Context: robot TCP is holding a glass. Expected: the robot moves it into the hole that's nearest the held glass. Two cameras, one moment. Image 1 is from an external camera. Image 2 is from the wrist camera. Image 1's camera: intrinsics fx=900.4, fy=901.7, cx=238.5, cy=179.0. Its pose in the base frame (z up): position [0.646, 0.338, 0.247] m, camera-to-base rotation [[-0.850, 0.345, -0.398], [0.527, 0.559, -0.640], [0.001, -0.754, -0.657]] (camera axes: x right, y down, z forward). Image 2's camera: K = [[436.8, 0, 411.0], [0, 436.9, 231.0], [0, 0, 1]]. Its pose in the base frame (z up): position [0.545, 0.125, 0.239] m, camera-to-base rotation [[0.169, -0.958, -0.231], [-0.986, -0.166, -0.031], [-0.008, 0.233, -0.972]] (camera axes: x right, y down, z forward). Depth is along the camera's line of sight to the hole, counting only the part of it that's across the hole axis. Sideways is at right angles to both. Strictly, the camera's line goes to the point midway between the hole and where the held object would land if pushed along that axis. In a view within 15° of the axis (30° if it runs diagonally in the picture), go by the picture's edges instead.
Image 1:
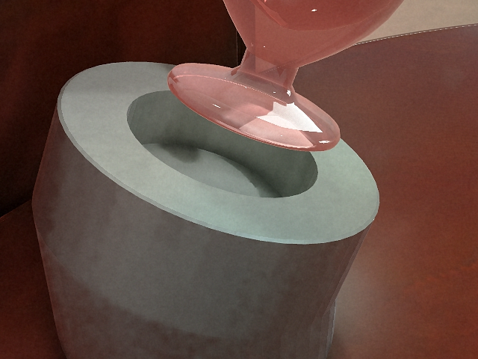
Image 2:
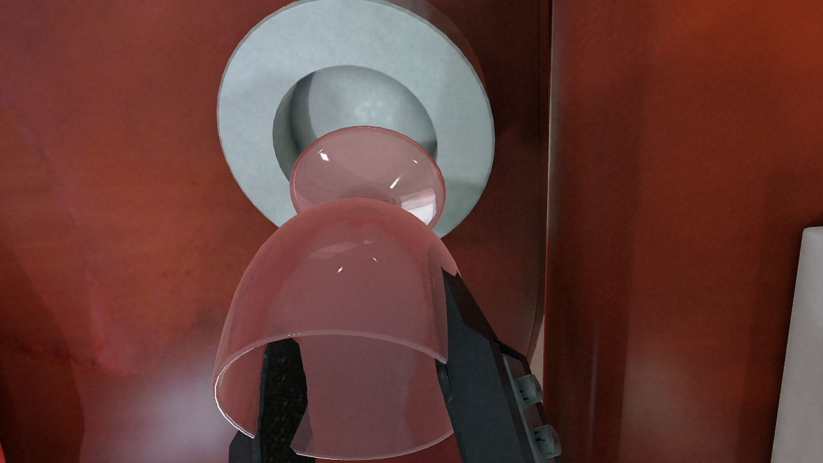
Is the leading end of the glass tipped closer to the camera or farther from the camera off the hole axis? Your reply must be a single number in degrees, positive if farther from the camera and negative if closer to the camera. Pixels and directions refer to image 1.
-7

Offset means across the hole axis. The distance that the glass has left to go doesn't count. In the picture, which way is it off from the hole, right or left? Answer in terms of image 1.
right

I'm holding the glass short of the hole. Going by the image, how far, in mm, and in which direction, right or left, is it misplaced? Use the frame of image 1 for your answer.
5.3 mm, right

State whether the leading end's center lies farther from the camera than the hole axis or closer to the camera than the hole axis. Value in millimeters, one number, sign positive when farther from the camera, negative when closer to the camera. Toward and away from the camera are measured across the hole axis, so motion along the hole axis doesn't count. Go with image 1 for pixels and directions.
15.2
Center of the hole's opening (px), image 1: (224, 140)
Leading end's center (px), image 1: (252, 112)
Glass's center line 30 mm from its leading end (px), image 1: (284, 26)
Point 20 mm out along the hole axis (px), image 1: (244, 84)
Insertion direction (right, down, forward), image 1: [-0.32, 0.83, 0.46]
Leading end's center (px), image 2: (368, 193)
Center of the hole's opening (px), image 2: (354, 150)
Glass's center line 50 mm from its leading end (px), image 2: (358, 289)
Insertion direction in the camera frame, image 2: [0.07, -0.58, 0.81]
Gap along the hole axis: 5.8 mm
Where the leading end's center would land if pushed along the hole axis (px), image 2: (370, 186)
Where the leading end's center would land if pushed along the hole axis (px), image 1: (246, 127)

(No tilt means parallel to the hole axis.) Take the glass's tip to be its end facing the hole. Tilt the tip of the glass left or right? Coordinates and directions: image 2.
Right

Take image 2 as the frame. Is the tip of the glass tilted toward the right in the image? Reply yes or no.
no
